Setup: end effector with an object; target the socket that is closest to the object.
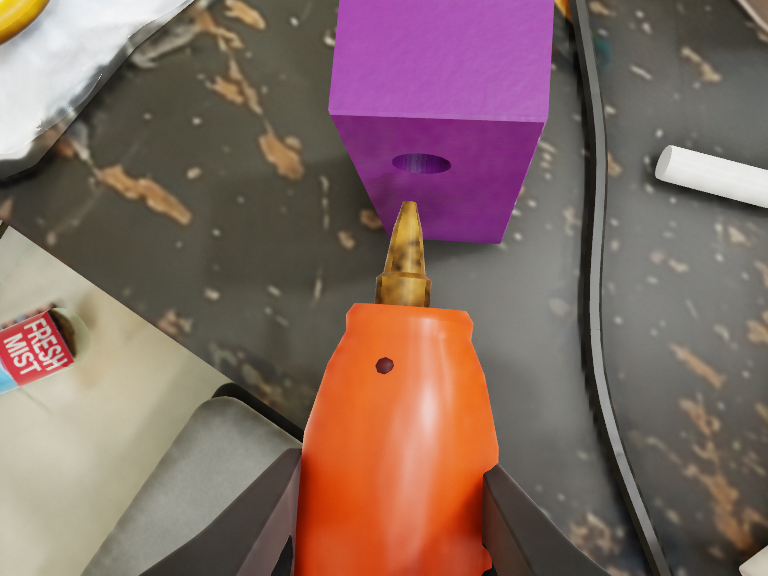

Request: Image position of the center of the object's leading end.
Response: (409, 202)
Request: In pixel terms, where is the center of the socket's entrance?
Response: (421, 164)
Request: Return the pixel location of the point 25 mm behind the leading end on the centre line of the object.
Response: (399, 340)
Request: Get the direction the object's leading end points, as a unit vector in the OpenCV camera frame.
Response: [0.08, -1.00, 0.05]
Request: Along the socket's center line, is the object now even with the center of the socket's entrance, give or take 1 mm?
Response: no
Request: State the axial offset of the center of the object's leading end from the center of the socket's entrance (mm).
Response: 8.7
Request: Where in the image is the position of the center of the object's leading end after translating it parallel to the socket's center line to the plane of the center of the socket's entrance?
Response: (413, 156)
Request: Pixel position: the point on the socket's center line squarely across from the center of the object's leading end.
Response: (417, 208)
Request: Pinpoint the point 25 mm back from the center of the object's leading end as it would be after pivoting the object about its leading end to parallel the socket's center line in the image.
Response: (398, 340)
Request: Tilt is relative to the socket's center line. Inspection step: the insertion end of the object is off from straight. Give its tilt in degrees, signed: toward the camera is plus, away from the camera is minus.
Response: 4°
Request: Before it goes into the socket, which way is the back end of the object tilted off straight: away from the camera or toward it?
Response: The back end is tilted 4° away from the camera.
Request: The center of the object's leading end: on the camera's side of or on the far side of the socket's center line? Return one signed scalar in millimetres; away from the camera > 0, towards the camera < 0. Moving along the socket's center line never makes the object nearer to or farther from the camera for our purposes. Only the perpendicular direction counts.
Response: -3.8
